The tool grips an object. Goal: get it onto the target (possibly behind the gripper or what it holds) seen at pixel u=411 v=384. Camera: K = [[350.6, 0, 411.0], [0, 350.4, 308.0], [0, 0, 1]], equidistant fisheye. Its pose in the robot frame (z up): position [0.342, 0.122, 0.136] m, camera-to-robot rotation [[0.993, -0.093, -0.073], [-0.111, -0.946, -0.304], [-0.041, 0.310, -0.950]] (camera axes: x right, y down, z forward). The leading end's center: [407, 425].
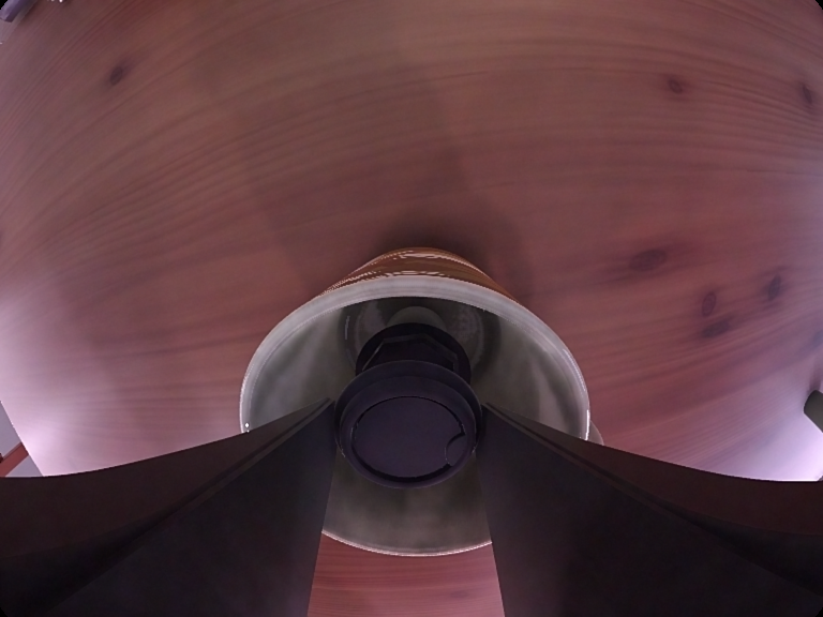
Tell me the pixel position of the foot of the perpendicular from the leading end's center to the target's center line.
[408, 426]
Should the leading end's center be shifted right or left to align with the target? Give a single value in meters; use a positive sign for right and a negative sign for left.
+0.0002
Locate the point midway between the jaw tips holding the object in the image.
[403, 413]
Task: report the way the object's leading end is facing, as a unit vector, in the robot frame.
[-0.07, 0.01, -1.00]
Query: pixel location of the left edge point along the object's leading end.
[333, 420]
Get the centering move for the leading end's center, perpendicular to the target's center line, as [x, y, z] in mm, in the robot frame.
[0.1, -0.4, 0.0]
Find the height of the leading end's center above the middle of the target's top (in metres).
0.0208
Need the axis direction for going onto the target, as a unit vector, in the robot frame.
[0.00, 0.00, -1.00]
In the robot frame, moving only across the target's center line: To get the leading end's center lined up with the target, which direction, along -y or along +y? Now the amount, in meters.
0.0004 m -y
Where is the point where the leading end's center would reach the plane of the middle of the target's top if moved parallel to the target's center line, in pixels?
[411, 382]
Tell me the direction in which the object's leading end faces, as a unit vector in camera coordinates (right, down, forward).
[-0.03, -0.31, 0.95]
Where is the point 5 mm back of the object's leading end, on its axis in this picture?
[408, 438]
